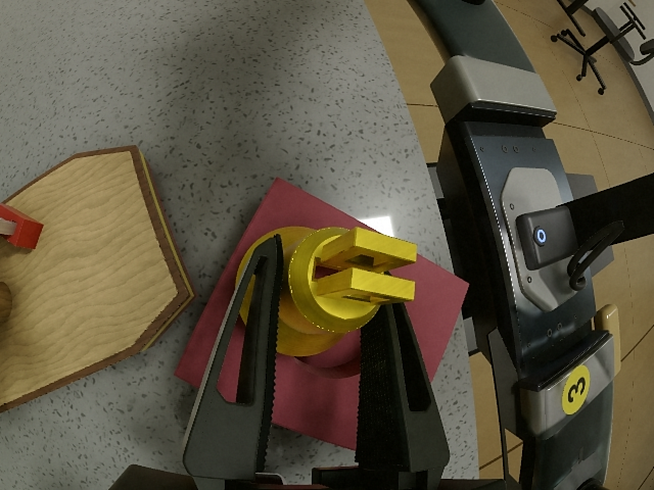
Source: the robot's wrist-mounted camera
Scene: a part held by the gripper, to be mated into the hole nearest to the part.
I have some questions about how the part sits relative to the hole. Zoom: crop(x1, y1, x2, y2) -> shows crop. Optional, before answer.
crop(110, 110, 460, 460)
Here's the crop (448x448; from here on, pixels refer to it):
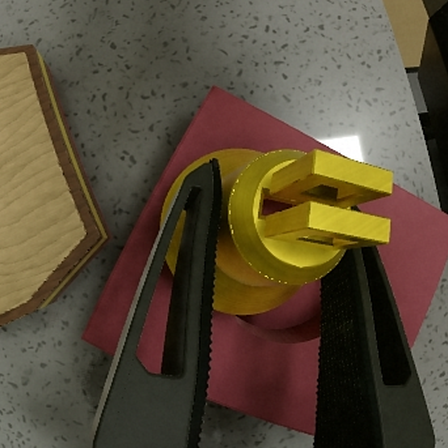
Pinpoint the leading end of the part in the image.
[244, 230]
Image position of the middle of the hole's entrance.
[294, 267]
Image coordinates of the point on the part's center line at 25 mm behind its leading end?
[276, 221]
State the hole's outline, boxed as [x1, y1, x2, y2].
[215, 190, 364, 343]
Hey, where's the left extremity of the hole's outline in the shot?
[215, 268]
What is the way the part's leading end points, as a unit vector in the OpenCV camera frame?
[-0.40, 0.23, 0.89]
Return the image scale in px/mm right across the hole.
2.8
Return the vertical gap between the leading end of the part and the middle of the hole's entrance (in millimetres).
9.5
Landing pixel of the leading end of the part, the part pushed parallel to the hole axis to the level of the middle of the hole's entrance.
[241, 231]
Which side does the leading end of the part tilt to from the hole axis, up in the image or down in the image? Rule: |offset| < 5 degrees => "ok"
ok
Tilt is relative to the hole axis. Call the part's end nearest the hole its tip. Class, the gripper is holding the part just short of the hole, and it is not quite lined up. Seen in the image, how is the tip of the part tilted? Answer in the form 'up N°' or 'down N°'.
down 4°
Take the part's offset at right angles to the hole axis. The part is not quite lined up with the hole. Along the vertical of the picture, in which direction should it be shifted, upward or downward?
Downward
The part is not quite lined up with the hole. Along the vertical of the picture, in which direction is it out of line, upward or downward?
Upward
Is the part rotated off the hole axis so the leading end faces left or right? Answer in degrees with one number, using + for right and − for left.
-11
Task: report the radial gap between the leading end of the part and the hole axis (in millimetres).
22.5
